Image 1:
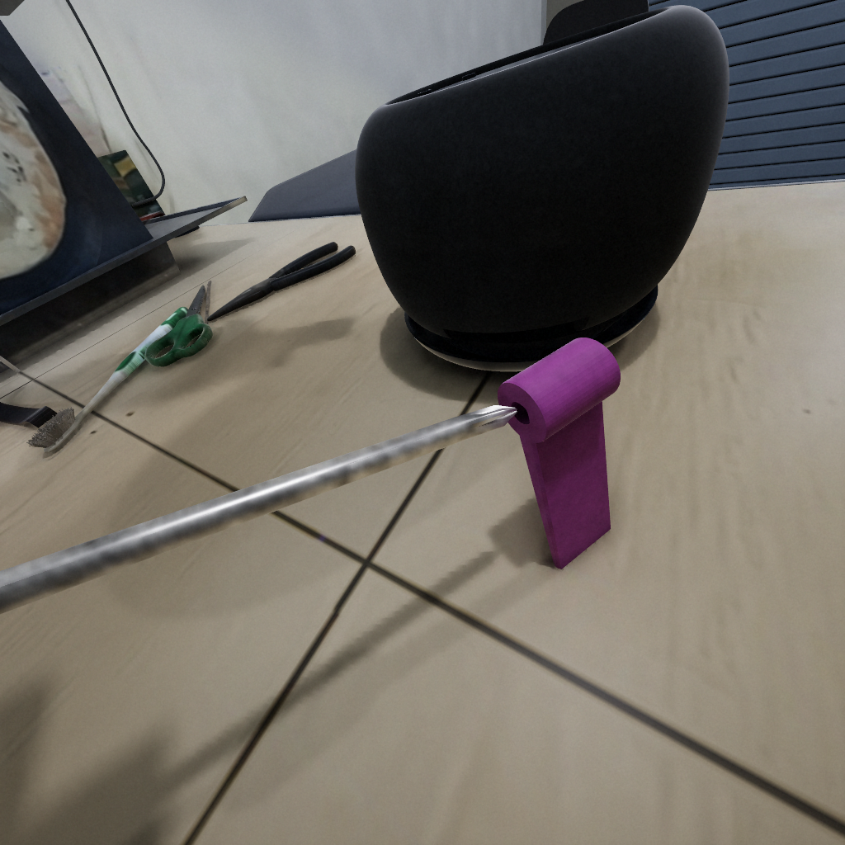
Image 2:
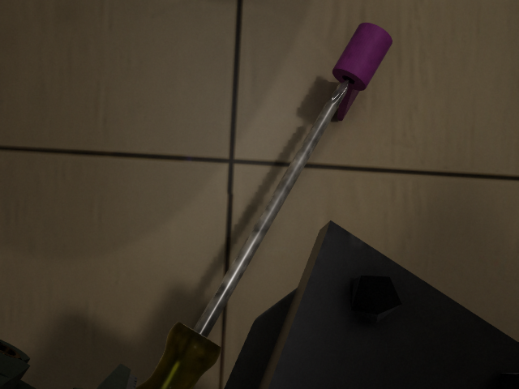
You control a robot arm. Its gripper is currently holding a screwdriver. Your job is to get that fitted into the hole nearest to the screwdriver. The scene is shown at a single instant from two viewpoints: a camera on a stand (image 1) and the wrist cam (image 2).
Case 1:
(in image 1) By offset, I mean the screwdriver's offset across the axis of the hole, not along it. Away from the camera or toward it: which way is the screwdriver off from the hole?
toward
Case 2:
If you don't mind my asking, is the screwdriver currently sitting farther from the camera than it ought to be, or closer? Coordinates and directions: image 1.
closer
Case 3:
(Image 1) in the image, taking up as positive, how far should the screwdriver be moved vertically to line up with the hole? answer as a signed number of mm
-1 mm
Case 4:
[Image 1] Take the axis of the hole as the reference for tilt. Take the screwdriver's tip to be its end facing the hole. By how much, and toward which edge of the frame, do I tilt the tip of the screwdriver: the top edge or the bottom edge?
10° toward the top edge
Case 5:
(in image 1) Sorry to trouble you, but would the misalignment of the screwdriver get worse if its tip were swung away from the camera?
Yes
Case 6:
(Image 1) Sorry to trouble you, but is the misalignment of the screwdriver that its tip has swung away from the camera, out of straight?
Yes
